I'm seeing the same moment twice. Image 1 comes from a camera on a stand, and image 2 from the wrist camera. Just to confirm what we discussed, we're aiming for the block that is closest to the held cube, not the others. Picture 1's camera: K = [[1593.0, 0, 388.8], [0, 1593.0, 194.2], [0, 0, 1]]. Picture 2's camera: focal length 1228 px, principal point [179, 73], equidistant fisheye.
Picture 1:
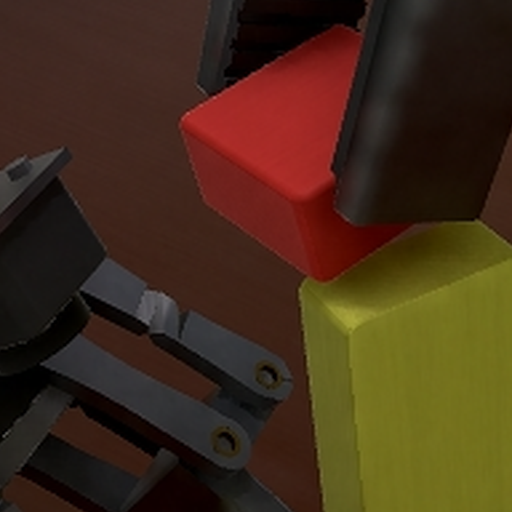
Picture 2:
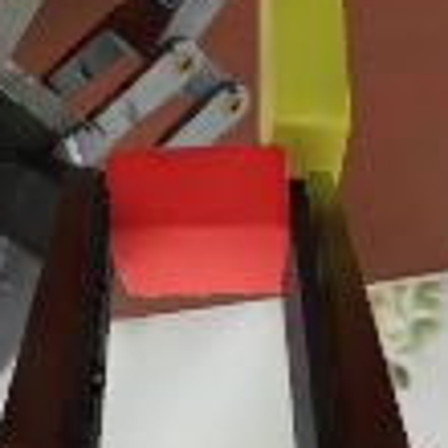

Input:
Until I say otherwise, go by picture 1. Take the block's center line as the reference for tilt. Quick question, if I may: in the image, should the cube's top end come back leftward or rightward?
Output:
It should come back 8° rightward.

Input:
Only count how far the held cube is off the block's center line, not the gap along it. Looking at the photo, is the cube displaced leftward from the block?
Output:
Yes

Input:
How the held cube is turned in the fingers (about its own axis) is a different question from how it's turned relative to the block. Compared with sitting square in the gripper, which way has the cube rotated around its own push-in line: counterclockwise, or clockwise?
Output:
It has rotated counterclockwise, by 7 degrees.

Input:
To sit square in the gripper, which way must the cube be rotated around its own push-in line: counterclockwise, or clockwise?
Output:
It must be rotated clockwise, by 7 degrees.

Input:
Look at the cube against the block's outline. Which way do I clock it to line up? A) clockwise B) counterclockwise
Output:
A

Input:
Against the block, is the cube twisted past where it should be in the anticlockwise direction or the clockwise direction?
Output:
anticlockwise

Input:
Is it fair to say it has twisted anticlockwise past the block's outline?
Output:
Yes

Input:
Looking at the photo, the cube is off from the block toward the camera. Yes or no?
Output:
No

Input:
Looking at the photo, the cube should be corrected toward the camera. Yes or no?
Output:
Yes

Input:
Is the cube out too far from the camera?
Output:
Yes

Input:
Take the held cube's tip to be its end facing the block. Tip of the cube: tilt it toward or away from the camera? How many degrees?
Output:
Toward, 5°
